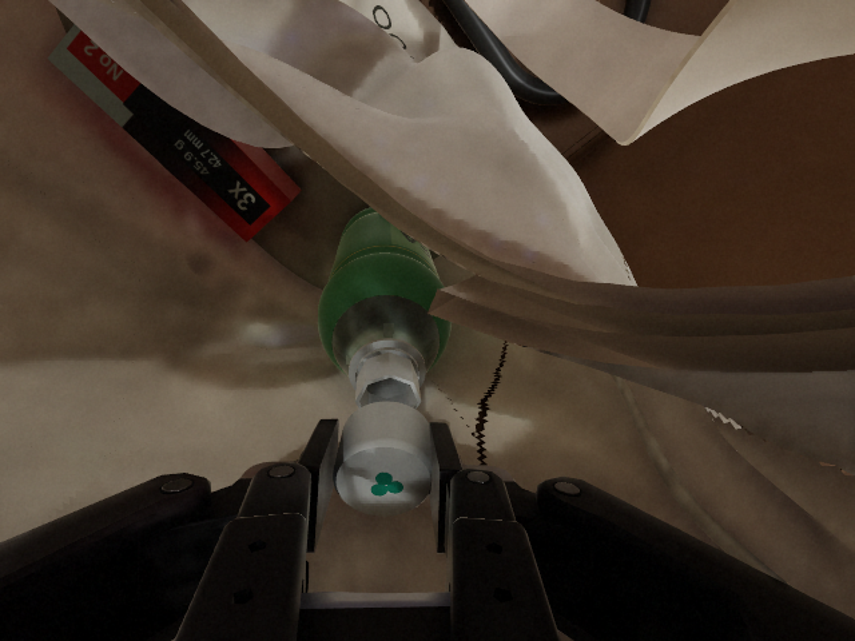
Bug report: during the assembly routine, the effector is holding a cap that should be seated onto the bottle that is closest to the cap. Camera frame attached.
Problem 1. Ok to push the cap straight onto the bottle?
No. Tilt the cap's tail end 4 degrees to the right and 2 degrees further from the camera, pivoting on its leading end. Then slide it straight on.
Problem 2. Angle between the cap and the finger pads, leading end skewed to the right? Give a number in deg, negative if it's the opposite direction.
1
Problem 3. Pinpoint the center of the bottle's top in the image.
(388, 401)
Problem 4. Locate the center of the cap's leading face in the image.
(387, 438)
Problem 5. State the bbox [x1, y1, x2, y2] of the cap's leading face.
[342, 401, 432, 471]
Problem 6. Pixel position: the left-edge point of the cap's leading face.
(342, 438)
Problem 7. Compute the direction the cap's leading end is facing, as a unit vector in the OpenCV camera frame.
[-0.03, -0.42, 0.90]
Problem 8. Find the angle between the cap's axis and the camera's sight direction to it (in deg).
42 degrees
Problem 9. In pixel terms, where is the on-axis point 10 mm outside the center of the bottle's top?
(388, 419)
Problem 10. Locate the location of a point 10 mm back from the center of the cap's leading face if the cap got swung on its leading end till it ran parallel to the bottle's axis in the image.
(387, 461)
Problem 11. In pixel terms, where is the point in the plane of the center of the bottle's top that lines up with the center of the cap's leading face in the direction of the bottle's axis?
(386, 401)
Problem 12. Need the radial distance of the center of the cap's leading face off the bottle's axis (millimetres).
0.6 mm
